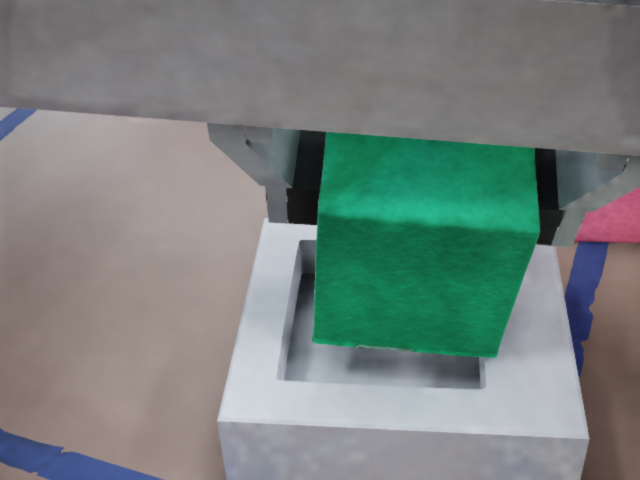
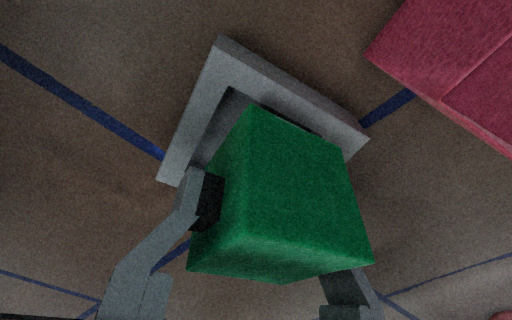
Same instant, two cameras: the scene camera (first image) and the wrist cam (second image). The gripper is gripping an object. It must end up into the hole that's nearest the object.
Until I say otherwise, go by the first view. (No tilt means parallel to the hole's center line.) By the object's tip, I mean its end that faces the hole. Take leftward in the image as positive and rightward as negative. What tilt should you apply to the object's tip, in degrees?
-3°
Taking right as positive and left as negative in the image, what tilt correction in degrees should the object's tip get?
3°
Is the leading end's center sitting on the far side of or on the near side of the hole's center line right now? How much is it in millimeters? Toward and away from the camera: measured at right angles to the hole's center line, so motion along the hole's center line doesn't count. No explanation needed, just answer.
Far side, 7 mm
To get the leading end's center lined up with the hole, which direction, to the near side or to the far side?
Near side
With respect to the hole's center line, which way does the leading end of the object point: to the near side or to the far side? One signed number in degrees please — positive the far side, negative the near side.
13
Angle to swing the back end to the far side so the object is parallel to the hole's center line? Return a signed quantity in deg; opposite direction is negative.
13
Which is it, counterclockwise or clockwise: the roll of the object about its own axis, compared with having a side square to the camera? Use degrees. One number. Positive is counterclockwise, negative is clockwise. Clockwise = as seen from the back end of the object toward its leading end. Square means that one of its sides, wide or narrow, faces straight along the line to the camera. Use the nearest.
4
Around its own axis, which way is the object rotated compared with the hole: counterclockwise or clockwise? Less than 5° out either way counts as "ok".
ok
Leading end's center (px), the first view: (406, 268)
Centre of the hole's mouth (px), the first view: (384, 307)
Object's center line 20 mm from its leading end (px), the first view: (412, 220)
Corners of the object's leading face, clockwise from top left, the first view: (328, 190), (492, 201), (498, 358), (309, 343)
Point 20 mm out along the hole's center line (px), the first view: (384, 248)
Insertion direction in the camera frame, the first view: [0.04, 0.78, 0.62]
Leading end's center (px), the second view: (266, 160)
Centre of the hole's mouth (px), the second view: (249, 155)
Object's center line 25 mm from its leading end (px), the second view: (265, 206)
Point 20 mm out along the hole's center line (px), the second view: (249, 181)
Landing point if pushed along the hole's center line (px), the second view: (265, 150)
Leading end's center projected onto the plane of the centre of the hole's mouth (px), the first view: (406, 291)
